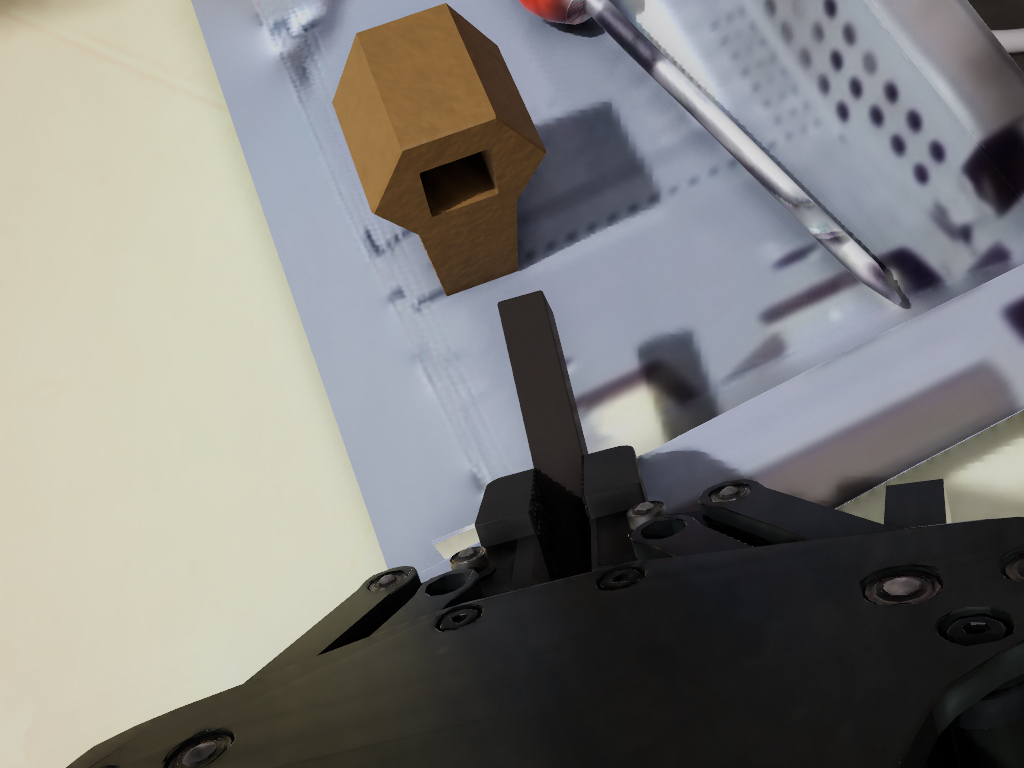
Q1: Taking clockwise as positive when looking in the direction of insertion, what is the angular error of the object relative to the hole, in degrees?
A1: -10°

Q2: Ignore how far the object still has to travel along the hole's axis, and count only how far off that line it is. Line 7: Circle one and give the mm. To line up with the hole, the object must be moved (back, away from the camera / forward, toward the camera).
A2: Back, away from the camera, 2.2 mm

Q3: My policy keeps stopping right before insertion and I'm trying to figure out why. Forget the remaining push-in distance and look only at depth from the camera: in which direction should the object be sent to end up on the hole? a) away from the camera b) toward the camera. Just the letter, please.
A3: a

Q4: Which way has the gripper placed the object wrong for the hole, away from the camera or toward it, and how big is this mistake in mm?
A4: Toward the camera, 2.2 mm.

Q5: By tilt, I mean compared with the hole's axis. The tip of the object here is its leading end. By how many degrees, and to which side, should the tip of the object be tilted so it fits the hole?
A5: 9° to the left

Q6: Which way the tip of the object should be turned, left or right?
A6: It should be turned to the left.

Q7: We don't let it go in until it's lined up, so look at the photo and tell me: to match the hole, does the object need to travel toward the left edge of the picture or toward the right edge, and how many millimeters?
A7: Toward the left edge, 2.3 mm
